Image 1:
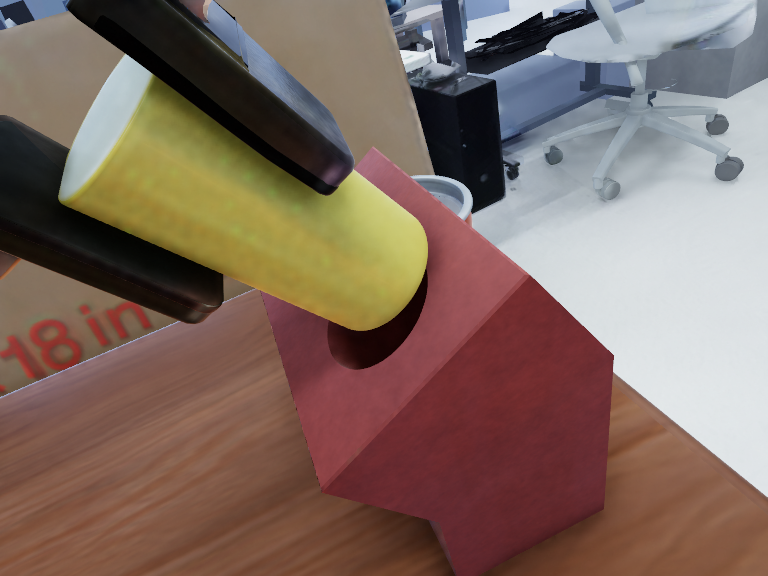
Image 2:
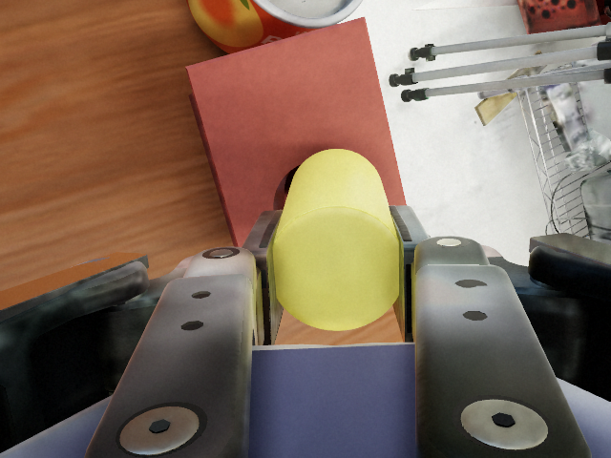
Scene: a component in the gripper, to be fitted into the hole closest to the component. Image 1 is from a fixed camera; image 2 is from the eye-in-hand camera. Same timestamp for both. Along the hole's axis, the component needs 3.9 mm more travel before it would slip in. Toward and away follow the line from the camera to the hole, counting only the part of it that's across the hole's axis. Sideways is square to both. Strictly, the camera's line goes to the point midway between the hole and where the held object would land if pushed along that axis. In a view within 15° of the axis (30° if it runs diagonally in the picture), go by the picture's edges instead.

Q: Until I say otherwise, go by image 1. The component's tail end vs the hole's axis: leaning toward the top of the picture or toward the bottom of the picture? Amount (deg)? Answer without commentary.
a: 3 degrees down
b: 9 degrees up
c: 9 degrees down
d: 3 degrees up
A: a
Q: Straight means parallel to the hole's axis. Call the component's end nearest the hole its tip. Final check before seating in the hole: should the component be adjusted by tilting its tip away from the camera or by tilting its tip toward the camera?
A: It should be adjusted by tilting its tip 7° toward the camera.
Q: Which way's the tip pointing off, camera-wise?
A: Away from the camera.
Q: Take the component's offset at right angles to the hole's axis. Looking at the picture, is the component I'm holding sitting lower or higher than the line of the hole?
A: higher
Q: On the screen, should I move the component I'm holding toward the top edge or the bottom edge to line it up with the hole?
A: bottom
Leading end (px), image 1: (375, 269)
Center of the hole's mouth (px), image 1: (373, 305)
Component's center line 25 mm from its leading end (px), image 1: (291, 219)
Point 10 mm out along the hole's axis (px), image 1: (342, 285)
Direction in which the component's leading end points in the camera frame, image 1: [0.63, 0.35, 0.69]
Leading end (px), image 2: (336, 194)
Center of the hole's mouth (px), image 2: (320, 207)
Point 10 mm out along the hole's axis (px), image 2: (319, 213)
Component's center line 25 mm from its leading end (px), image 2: (336, 219)
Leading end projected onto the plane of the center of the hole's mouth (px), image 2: (336, 192)
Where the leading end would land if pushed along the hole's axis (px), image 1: (386, 277)
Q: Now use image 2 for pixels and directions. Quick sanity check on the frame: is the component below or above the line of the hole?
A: Above
